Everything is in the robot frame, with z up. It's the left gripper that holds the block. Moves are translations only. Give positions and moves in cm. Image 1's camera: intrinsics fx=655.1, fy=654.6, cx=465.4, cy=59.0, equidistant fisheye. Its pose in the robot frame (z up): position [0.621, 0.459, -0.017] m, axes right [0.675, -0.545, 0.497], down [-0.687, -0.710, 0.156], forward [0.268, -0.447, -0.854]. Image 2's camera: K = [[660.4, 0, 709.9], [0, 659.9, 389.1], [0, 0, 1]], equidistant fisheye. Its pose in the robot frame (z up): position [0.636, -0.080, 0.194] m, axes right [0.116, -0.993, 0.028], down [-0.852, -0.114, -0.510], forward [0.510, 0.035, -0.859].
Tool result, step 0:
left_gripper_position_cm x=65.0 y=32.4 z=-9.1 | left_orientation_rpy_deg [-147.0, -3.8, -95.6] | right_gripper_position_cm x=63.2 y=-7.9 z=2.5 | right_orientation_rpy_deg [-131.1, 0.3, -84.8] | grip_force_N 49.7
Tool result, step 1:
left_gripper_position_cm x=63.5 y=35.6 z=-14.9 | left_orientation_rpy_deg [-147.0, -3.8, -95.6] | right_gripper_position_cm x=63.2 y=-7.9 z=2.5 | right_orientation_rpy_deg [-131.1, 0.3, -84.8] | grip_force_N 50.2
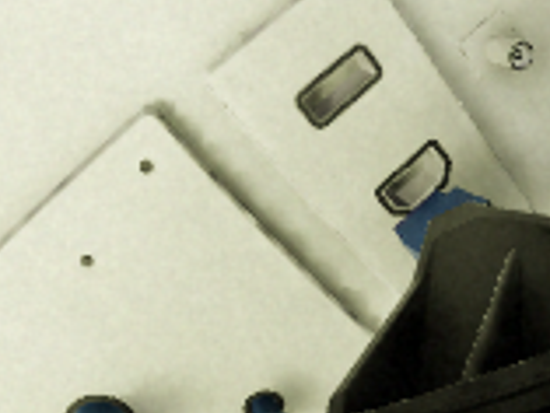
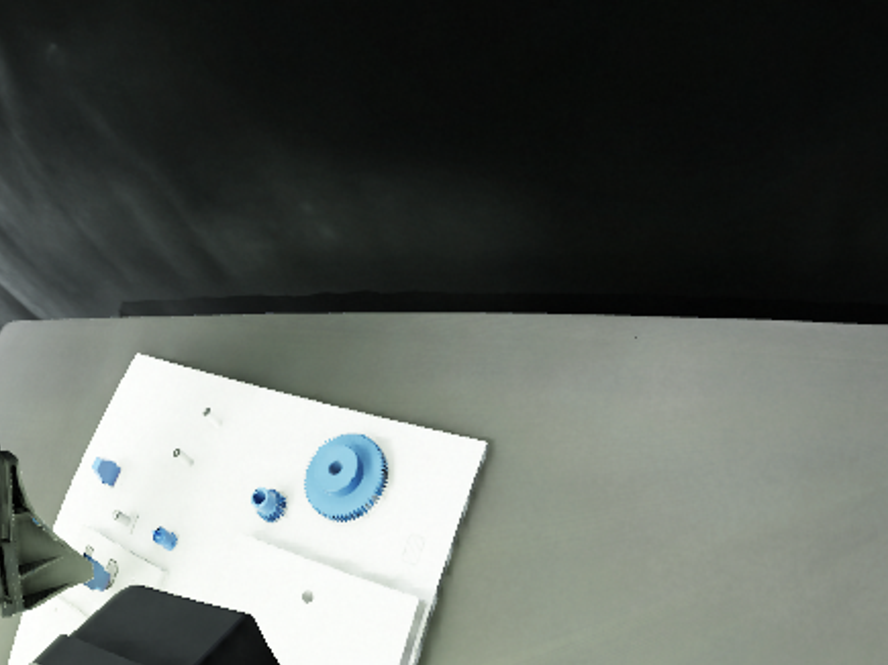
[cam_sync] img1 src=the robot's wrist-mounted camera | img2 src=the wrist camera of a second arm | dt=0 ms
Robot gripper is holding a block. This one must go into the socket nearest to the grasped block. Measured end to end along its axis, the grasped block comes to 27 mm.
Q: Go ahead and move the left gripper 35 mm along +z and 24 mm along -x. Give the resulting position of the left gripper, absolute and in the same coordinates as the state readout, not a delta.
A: x=61.1 y=35.6 z=-11.4
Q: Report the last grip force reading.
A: 50.2 N
